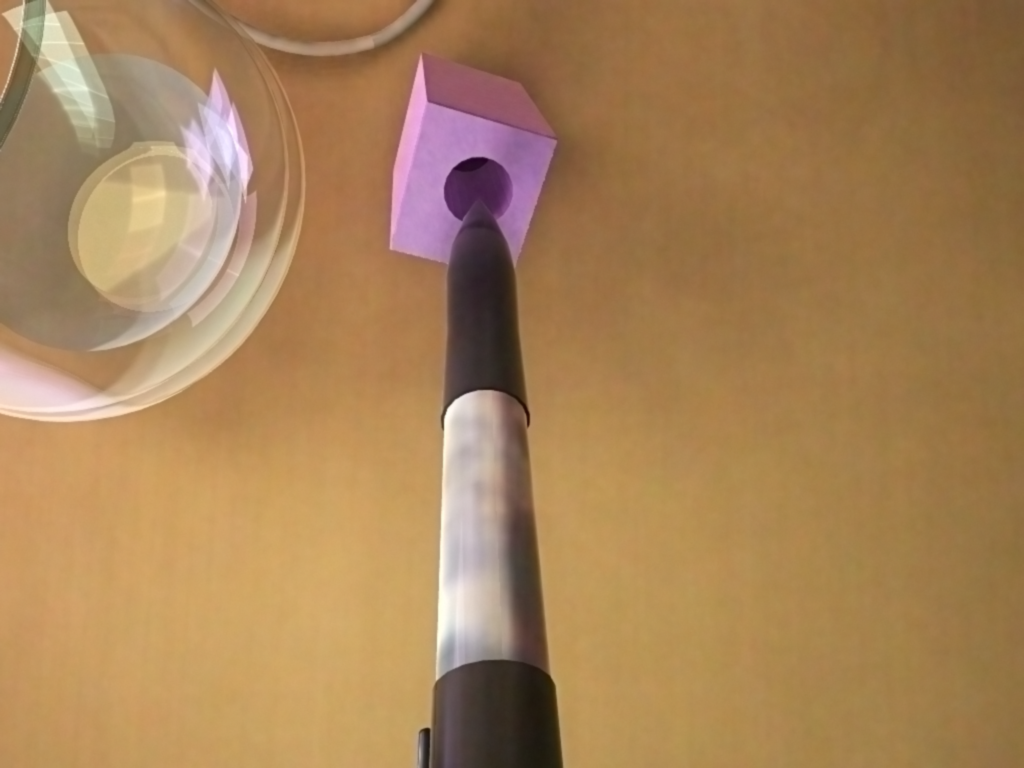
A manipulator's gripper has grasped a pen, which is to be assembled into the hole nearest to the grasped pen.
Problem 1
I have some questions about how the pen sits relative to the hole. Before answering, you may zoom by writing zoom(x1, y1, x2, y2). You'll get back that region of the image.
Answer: zoom(340, 120, 570, 350)
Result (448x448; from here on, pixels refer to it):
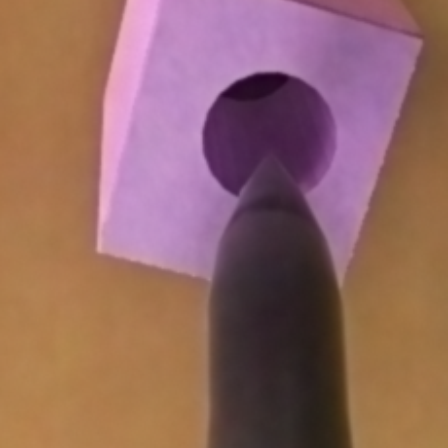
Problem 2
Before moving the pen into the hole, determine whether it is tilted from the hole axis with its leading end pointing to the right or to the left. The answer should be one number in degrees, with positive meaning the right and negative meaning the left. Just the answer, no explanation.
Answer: 6
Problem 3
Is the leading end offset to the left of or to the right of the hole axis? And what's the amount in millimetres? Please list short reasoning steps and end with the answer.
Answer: Leading end at (270, 164), hole at (269, 140)
Gap along the axis ≈ 6.2 mm
Pushed straight in, it lands at (264, 141)
Its miss has a component of 5.5 px to the left
Scale that way ≈ 11.79 px/mm
Offset = 5.5 / 11.79 = 0.5 mm
Answer: Left, 0.5 mm
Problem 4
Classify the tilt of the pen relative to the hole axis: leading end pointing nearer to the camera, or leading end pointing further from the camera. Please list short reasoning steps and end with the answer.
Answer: If it were straight, the pen would be seen about 18° from end-on
It's seen about 27° from end-on
Its tail end leans 27 - 18 = 9° further from the camera, so its leading end points nearer to the camera
Answer: Nearer
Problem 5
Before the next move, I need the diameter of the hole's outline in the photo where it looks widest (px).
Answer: 135 px
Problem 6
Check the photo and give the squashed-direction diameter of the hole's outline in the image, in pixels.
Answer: 131 px
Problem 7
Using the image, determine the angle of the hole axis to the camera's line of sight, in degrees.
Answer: 18 degrees
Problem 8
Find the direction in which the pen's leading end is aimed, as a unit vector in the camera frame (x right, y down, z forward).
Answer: [-0.05, -0.64, 0.76]
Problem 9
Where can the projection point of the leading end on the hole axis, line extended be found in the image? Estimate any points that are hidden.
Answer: (275, 162)
